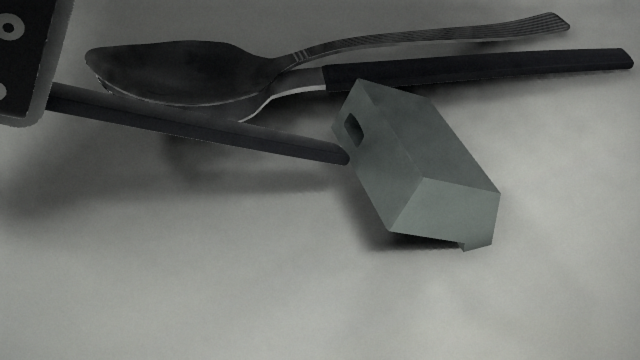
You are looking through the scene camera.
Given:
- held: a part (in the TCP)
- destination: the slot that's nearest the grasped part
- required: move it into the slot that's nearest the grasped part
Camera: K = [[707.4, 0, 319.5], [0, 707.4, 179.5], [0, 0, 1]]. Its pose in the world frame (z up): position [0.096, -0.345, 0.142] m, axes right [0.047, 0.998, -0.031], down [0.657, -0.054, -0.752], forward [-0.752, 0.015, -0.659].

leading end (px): [343, 154]
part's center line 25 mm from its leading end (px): [264, 138]
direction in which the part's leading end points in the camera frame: [0.85, 0.16, 0.50]
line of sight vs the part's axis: 59 degrees
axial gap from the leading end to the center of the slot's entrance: 0.9 mm
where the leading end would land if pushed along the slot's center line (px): [346, 155]
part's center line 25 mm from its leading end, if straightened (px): [264, 137]
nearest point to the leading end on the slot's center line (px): [351, 128]
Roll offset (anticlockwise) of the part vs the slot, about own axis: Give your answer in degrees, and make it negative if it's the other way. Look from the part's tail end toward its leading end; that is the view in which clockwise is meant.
14
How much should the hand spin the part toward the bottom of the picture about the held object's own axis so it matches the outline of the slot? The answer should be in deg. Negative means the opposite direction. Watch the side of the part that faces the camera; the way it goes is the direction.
14
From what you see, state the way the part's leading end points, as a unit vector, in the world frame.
[-0.23, 0.85, -0.47]
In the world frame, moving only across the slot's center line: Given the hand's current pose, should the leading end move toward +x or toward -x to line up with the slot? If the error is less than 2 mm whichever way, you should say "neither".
-x
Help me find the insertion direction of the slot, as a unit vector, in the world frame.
[-0.23, 0.85, -0.48]
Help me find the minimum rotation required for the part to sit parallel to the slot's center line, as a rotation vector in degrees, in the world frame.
[0, 0, 0]
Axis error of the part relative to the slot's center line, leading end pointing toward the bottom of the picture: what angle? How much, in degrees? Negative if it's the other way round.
0
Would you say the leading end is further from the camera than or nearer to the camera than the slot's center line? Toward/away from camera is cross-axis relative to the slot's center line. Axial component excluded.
further
